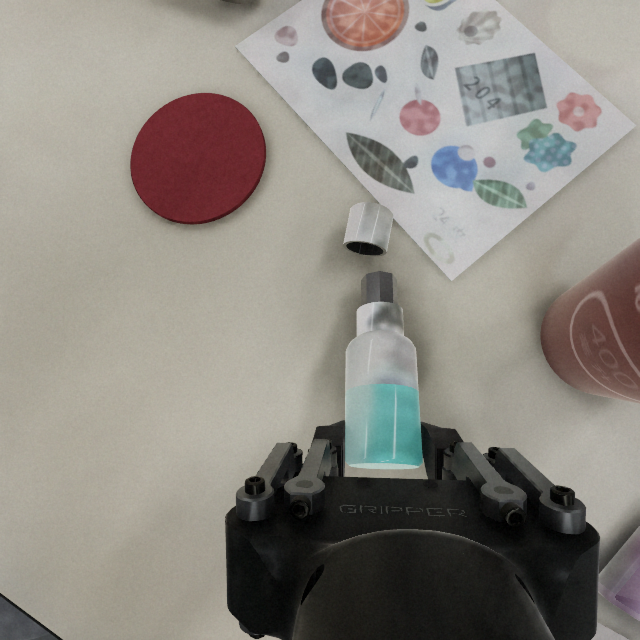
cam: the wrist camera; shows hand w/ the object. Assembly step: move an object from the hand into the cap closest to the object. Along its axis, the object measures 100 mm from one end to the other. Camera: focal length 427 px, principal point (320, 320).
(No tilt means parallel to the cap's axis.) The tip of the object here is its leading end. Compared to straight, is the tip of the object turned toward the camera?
No
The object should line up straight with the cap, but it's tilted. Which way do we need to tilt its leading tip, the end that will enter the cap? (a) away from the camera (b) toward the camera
b
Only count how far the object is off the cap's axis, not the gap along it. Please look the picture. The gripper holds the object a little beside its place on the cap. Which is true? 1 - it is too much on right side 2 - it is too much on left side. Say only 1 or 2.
1
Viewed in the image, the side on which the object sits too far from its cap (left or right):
Right
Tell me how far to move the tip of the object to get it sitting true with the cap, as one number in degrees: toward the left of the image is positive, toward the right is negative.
-10°
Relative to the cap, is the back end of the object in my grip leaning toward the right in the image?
Yes
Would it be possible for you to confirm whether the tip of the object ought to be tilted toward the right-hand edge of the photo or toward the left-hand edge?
It ought to be tilted toward the right-hand edge.
